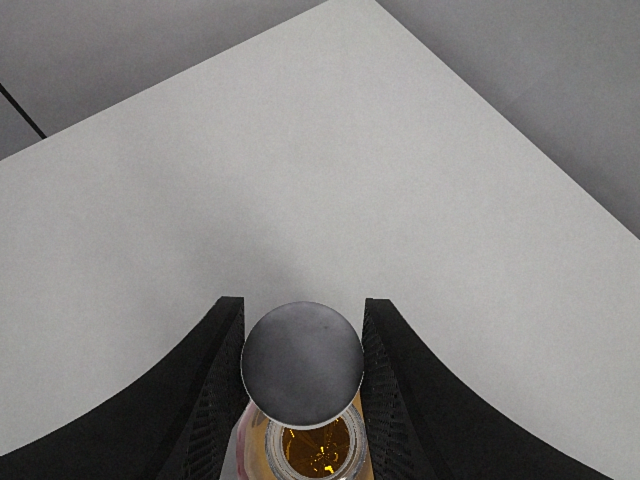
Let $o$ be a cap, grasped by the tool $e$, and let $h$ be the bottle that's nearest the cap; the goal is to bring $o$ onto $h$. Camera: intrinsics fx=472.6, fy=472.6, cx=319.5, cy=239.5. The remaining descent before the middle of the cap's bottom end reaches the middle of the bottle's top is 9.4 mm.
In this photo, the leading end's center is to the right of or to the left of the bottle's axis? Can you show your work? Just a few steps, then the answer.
Leading end at (303,368), bottle at (314,435)
Gap along the axis ≈ 9.4 mm
Pushed straight on, it lands at (305,375)
Its miss has a component of 9.7 px left
Scale that way ≈ 3.62 px/mm
Offset = 9.7 / 3.62 = 2.7 mm
Final answer: Left

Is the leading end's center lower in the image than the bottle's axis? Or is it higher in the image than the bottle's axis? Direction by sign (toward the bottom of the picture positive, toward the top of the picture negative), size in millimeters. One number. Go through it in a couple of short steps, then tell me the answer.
Leading end at (303,368), bottle at (314,435)
Gap along the axis ≈ 9.4 mm
Pushed straight on, it lands at (305,375)
Its miss has a component of 60.6 px toward the top of the picture
Scale that way ≈ 3.81 px/mm
Offset = 60.6 / 3.81 = 15.9 mm
Final answer: -15.9

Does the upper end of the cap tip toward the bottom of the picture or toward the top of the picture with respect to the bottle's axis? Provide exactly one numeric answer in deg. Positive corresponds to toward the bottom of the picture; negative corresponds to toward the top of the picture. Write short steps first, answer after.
Leading end at (303,368)
10 mm back along its center line: (302,361)
If it were straight, that would be at (301,361)
The difference has a component of 0.1 px toward the top of the picture
At about 4.11 px/mm, that's 0.1 / 4.11 = 0.0 mm
Its upper end leans asin(0.0 / 10) = 0° that way
Final answer: 0
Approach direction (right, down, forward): [0.02, 0.43, 0.90]
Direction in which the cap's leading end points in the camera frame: [-0.01, 0.44, 0.90]
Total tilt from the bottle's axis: 2°
